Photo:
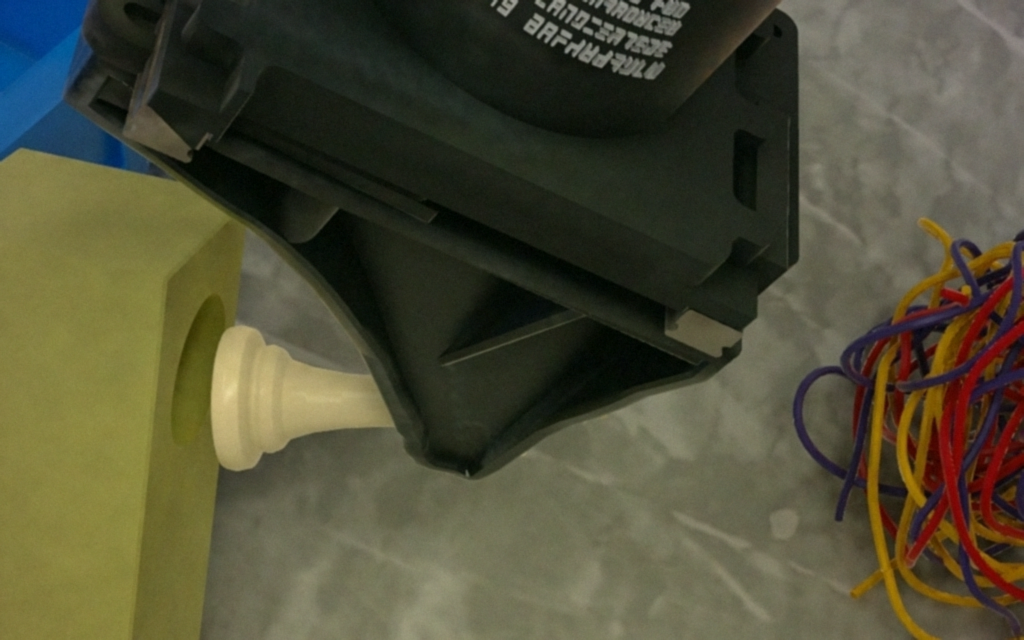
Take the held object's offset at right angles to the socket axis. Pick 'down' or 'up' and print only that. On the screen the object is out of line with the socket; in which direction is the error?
down
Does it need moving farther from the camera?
Yes.
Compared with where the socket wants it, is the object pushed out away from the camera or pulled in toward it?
Pulled in
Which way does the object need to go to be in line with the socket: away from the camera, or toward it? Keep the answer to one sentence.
It needs to go away from the camera.
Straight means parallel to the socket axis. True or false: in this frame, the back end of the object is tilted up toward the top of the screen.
True
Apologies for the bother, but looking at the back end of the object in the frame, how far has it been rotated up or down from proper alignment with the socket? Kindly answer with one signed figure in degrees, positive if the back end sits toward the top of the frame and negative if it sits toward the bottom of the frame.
+11°
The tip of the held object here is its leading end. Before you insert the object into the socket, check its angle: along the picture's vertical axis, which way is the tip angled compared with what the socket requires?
Down
